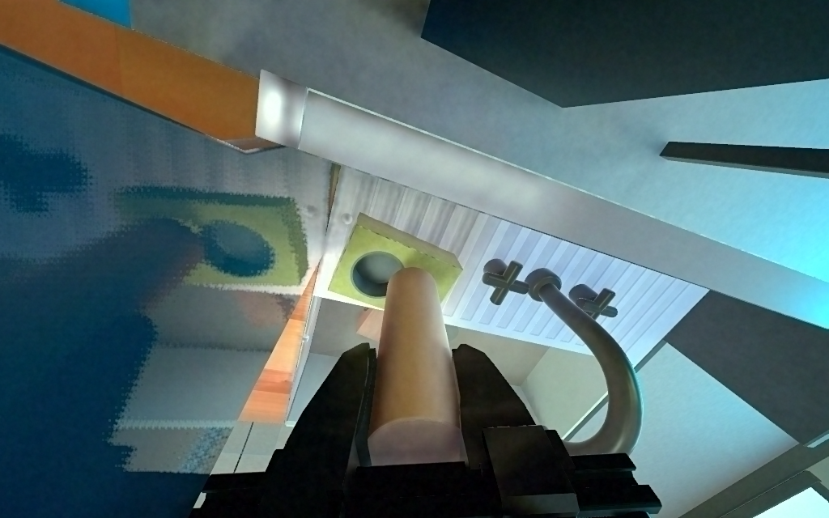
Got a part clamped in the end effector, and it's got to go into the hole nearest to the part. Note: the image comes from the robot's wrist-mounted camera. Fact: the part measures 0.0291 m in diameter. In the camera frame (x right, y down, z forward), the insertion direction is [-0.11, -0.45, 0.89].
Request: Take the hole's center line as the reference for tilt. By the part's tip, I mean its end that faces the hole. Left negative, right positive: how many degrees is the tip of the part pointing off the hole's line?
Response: 4°

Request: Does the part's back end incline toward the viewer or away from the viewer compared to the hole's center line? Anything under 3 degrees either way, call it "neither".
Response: Toward

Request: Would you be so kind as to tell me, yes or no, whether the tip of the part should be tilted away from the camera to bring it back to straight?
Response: No

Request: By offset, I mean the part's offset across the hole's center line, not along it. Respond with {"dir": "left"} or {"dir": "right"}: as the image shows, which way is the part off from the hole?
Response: {"dir": "right"}

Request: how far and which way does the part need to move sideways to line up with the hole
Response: 20 mm left
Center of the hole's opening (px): [378, 276]
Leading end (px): [412, 289]
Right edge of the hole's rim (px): [403, 274]
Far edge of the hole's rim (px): [380, 296]
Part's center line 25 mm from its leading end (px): [412, 314]
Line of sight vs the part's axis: 30 degrees
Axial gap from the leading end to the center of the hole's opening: 18 mm
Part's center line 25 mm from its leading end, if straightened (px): [416, 316]
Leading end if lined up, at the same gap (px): [377, 291]
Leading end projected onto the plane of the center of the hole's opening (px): [409, 274]
